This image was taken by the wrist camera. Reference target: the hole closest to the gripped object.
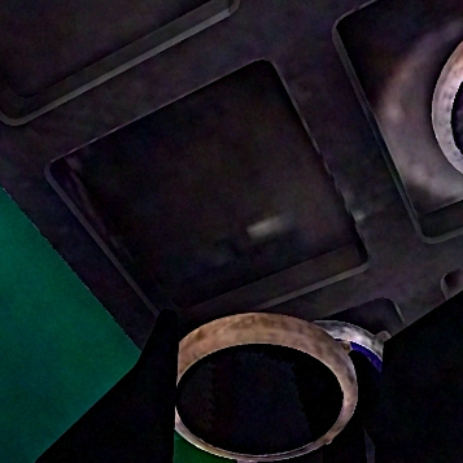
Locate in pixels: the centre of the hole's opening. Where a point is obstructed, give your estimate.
(216, 219)
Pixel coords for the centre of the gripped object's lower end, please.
(258, 378)
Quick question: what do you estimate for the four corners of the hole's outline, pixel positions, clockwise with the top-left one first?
(39, 167), (269, 52), (376, 265), (176, 341)
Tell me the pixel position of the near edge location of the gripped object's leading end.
(260, 308)
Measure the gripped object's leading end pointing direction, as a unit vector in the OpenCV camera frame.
[0.02, -0.65, 0.76]
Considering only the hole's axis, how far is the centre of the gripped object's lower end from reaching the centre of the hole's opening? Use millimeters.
35.0 mm
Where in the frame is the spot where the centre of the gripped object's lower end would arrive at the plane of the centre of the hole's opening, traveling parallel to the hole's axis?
(255, 283)
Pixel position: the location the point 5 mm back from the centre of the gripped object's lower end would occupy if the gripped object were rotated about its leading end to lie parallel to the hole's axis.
(258, 394)
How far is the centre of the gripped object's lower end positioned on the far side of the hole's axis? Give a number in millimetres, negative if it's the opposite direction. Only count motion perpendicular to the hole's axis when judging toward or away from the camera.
21.3
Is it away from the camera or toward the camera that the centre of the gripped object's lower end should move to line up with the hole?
Toward
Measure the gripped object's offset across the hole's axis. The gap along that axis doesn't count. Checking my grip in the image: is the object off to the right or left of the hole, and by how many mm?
Right, 10.6 mm
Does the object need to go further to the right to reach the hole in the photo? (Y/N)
N
